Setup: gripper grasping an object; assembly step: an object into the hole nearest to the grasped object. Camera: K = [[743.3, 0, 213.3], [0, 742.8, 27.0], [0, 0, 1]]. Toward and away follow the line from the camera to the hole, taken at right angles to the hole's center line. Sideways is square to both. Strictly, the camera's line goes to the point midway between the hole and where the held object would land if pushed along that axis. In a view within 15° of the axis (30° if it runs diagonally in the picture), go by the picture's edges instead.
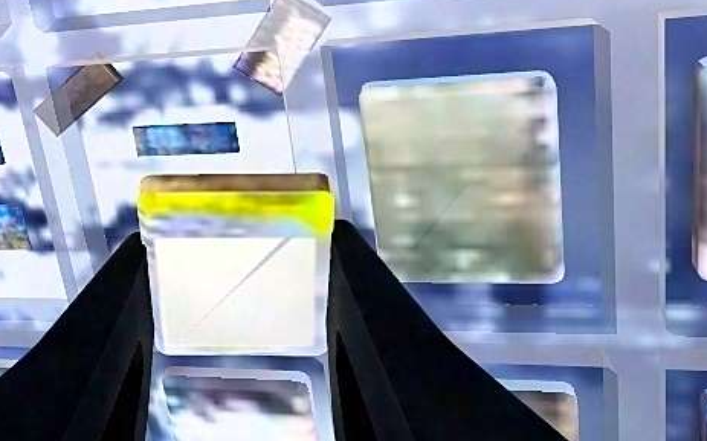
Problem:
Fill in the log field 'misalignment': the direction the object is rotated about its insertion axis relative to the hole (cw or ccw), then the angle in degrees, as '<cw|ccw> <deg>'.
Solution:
cw 8
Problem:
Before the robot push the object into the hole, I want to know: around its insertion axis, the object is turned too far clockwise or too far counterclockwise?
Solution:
Too far clockwise
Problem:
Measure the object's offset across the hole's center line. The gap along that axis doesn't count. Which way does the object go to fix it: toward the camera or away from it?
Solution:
Toward the camera, 0.7 mm.
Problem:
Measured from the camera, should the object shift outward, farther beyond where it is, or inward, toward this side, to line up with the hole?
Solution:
Inward
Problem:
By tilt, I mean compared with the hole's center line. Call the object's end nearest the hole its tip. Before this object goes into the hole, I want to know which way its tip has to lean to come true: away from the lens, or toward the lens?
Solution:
Away from the lens
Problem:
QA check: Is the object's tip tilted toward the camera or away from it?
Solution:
The tip is tilted 7° toward the camera.
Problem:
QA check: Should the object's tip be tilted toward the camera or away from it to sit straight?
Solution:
The tip should be tilted 7° away from the camera.
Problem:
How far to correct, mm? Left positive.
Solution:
11.2 mm
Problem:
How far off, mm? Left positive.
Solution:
-11.2 mm
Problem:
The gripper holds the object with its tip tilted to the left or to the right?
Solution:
The tip is tilted to the left.
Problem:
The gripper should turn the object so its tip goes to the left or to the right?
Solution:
So the tip goes to the right.
